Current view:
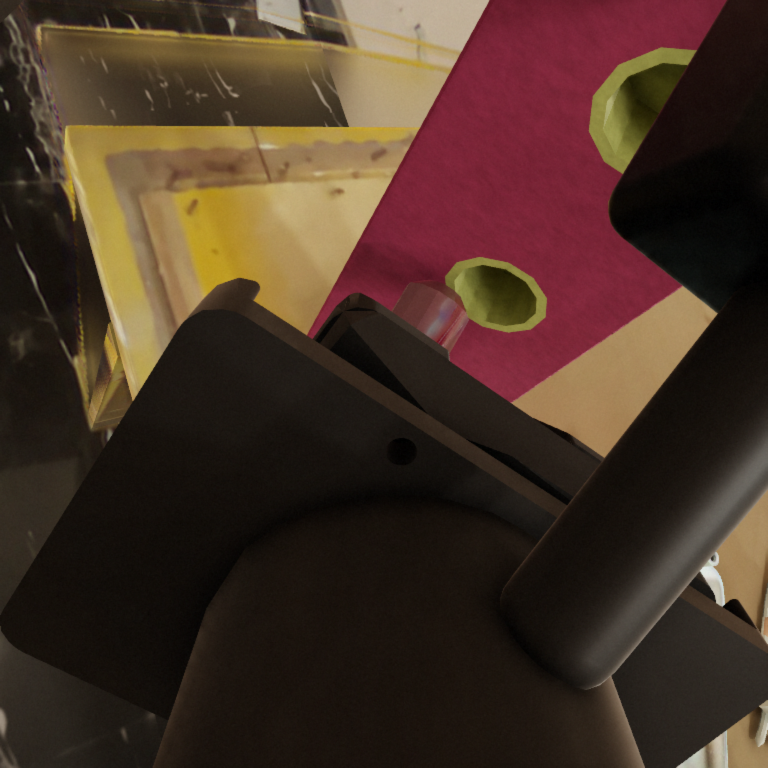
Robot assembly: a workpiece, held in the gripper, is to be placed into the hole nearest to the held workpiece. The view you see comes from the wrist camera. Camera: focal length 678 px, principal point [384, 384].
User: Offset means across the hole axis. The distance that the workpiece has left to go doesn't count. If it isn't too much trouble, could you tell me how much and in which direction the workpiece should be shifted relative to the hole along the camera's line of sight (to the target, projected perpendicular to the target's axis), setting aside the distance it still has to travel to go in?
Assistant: 1.9 mm away from the camera

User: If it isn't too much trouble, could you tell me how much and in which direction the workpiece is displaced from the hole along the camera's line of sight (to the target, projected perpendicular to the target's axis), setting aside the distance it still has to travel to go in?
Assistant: 1.9 mm toward the camera

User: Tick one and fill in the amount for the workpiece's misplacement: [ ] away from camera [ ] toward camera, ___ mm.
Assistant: Toward camera, 1.9 mm

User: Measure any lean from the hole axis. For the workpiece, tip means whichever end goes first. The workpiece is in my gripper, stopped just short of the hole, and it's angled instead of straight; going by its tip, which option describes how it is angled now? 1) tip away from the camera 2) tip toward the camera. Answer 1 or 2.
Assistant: 2

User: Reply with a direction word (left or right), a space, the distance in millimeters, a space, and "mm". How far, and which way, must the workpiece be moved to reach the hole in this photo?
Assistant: right 14.1 mm

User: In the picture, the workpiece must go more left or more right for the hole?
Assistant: More right

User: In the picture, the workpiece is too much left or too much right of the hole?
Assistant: Too much left

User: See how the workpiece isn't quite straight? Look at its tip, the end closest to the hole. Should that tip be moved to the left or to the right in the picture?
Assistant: Left

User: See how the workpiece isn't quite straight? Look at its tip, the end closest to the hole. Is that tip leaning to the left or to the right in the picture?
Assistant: Right

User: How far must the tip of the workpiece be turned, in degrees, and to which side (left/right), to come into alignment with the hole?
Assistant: 6 degrees, left
